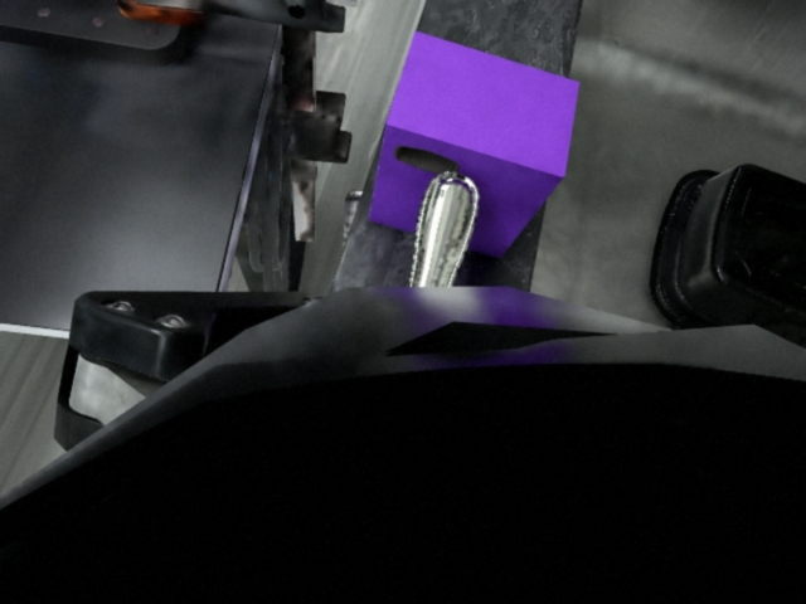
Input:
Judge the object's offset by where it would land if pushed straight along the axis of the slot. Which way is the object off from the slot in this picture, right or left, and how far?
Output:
Right, 12.0 mm

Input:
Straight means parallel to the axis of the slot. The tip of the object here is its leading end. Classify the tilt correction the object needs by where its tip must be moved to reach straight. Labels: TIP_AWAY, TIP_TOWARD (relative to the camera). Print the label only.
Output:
TIP_AWAY

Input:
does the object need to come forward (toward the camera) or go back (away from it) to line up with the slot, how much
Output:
forward, 1.2 mm

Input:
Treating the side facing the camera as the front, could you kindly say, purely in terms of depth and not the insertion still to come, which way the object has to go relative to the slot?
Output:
Toward the front

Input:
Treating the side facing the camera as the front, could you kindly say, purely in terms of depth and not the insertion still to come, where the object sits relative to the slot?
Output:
Behind it
